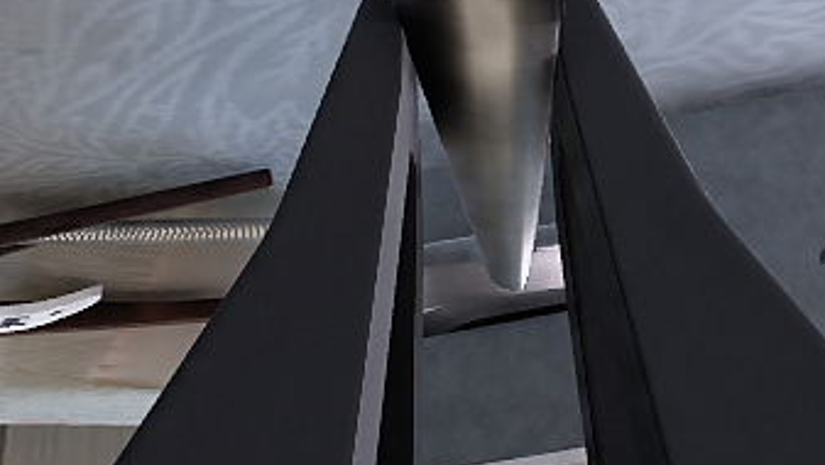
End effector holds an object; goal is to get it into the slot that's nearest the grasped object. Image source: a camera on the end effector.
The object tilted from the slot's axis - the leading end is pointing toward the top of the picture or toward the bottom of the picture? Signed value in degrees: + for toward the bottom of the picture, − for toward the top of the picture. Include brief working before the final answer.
Leading end at (506, 295)
50 mm back along its center line: (500, 245)
If it were straight, that would be at (430, 226)
The difference has a component of 21.6 px toward the bottom of the picture
At about 6.71 px/mm, that's 21.6 / 6.71 = 3.2 mm
Its tail end leans asin(3.2 / 50) = 4° that way, so its leading end points toward the top of the picture
Answer: -4

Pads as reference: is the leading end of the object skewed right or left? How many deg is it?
1° right

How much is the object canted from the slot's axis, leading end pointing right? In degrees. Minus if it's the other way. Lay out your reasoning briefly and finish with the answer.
Leading end at (506, 295)
50 mm back along its center line: (500, 245)
If it were straight, that would be at (430, 226)
The difference has a component of 68.2 px right
At about 6.59 px/mm, that's 68.2 / 6.59 = 10.3 mm
Its tail end leans asin(10.3 / 50) = 12° that way, so its leading end points left
Answer: -12

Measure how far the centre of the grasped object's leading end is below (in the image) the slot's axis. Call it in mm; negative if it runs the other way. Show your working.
Leading end at (506, 295), slot at (510, 306)
Gap along the axis ≈ 7.2 mm
Pushed straight in, it lands at (514, 303)
Its miss has a component of 2.9 px toward the top of the picture
Scale that way ≈ 5.3 px/mm
Offset = 2.9 / 5.3 = 0.5 mm
Answer: -0.5

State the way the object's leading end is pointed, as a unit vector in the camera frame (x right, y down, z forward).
[0.02, 0.38, 0.93]

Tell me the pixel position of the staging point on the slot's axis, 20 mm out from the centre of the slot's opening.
(485, 284)

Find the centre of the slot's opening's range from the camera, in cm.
23.1 cm

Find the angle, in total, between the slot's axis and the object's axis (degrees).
13
